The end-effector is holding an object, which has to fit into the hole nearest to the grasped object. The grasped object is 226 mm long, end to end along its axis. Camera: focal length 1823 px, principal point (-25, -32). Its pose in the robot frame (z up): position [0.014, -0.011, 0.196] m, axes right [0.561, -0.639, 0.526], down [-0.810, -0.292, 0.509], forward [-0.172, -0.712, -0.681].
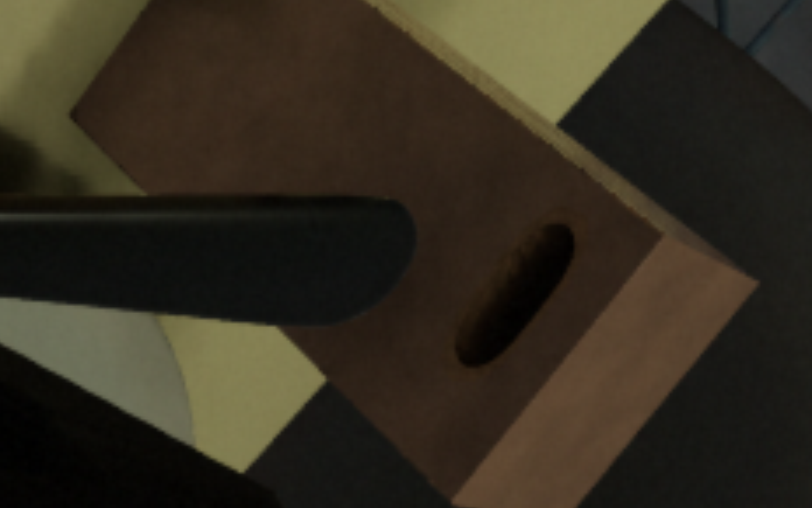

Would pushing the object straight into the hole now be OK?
No. Tilt the object's back end 13° toward the top of the picture and 12° nearer to the camera, pivoting on its leading end. Shift the object 3.5 mm nearer to the camera. Then slide it straight in.

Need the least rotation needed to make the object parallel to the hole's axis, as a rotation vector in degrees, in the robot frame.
[7, 0, -16]

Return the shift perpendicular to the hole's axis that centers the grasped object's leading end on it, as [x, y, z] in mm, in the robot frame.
[2.4, 0.0, 2.8]

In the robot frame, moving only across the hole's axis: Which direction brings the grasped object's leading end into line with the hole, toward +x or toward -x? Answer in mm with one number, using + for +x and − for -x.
2.4
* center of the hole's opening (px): (514, 295)
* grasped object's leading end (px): (406, 265)
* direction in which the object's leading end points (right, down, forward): [0.83, 0.12, 0.55]
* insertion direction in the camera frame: [0.64, 0.29, 0.71]
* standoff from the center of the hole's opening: 25.0 mm
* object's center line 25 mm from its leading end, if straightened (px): (310, 229)
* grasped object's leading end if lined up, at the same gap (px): (432, 263)
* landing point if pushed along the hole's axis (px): (489, 296)
